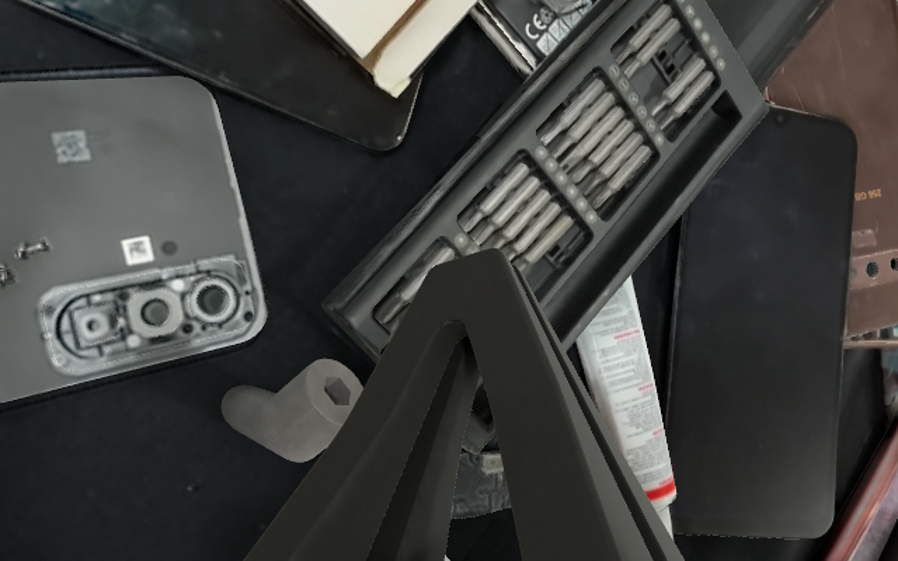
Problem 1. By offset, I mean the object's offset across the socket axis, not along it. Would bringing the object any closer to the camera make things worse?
Yes
